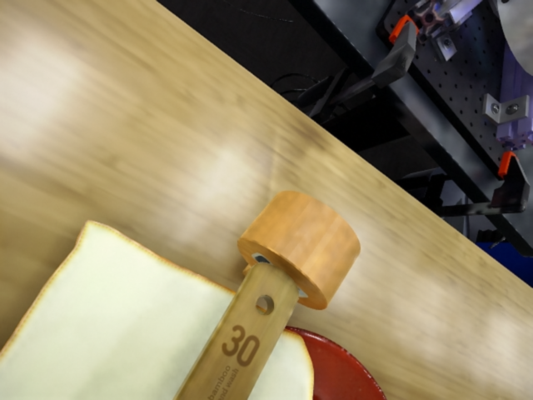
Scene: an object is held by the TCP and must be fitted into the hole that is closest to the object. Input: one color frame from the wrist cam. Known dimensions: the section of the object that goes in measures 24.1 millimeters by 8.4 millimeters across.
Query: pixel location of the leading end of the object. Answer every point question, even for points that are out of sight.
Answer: [280, 271]
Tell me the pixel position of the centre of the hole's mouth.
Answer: [278, 275]
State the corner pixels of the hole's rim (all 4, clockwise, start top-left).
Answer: [253, 257], [261, 254], [306, 294], [294, 294]
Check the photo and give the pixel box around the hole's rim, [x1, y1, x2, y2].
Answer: [253, 254, 306, 294]
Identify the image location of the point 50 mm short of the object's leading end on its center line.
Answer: [215, 384]
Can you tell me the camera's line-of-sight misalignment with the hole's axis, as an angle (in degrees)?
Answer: 75.0°
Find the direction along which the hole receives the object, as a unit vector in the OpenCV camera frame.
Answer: [0.59, -0.70, 0.41]
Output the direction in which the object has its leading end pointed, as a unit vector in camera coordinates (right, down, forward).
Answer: [0.50, -0.72, 0.48]
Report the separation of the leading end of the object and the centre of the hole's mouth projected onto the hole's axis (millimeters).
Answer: 2.2 mm
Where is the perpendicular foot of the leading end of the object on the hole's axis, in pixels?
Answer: [276, 279]
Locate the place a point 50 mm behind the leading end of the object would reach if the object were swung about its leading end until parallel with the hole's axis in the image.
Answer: [205, 375]
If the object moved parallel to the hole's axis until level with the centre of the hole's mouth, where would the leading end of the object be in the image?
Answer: [283, 267]
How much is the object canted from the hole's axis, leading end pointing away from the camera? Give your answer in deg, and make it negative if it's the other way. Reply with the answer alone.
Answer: +3.4
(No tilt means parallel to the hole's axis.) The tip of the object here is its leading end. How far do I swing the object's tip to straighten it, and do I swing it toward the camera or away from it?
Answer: 3.4°, toward the camera
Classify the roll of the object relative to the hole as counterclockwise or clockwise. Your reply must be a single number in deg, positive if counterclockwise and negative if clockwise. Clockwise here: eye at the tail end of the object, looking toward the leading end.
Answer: +3.5
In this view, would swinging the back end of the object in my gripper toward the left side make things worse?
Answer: No
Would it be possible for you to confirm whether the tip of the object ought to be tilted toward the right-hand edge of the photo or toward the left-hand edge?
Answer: It ought to be tilted toward the right-hand edge.
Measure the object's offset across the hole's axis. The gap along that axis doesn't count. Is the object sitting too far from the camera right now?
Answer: No
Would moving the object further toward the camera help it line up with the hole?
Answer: No
